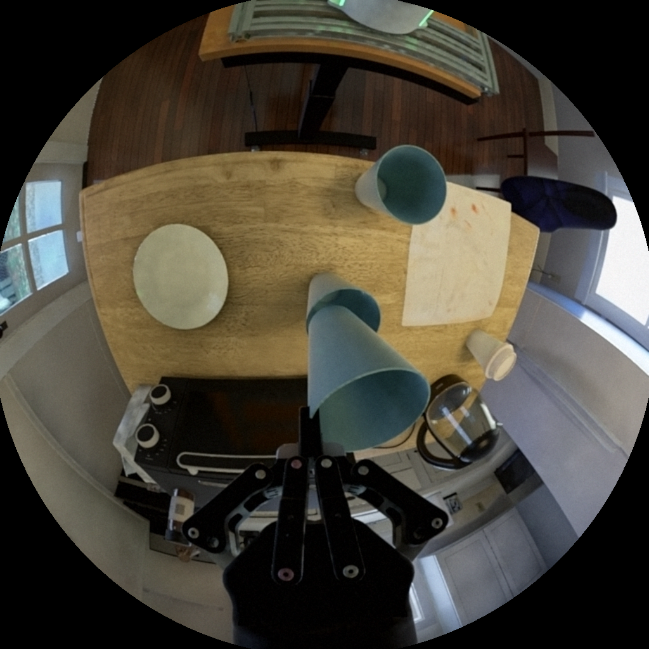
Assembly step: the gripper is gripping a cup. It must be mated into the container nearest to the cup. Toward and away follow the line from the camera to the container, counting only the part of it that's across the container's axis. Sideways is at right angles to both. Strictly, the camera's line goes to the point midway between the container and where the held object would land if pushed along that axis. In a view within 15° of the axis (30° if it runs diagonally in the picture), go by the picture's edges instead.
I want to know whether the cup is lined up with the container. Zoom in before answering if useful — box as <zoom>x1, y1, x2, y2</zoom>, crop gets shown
<zoom>220, 220, 450, 450</zoom>
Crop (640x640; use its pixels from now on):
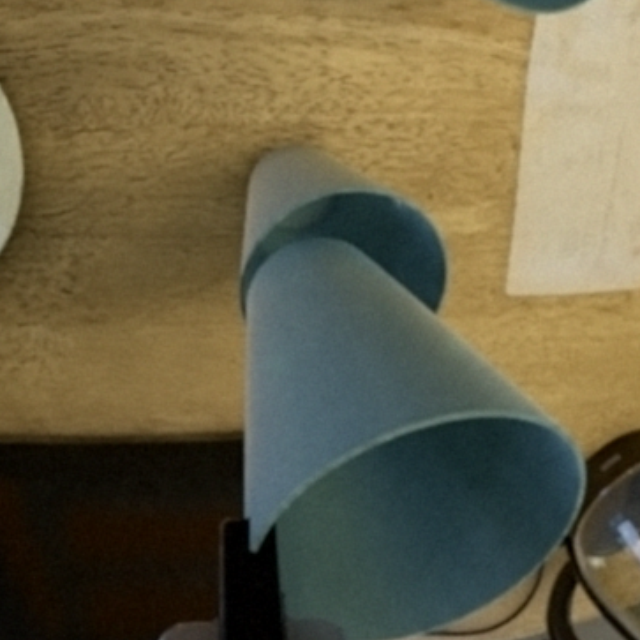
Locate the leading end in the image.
(312, 297)
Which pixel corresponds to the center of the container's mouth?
(348, 290)
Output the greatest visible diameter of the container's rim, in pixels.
207
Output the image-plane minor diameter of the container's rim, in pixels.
175
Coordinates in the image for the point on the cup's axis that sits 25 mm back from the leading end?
(328, 330)
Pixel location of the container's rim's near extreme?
(309, 202)
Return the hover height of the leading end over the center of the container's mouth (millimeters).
3.1
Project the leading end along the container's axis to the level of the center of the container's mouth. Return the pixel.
(311, 293)
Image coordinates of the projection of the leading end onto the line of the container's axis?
(350, 294)
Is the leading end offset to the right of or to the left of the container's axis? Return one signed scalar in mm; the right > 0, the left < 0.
-13.9
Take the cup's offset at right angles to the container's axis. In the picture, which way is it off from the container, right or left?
left
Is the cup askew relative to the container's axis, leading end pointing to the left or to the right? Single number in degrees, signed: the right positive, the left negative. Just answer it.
-1.2
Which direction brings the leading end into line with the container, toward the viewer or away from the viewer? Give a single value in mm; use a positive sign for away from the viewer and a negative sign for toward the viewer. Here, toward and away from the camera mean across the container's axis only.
6.0
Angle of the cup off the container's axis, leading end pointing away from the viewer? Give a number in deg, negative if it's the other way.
-0.6
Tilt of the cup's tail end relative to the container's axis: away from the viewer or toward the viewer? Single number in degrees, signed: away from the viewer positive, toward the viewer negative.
0.6
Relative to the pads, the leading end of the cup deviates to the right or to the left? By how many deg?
6.7° left
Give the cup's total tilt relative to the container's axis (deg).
1.4
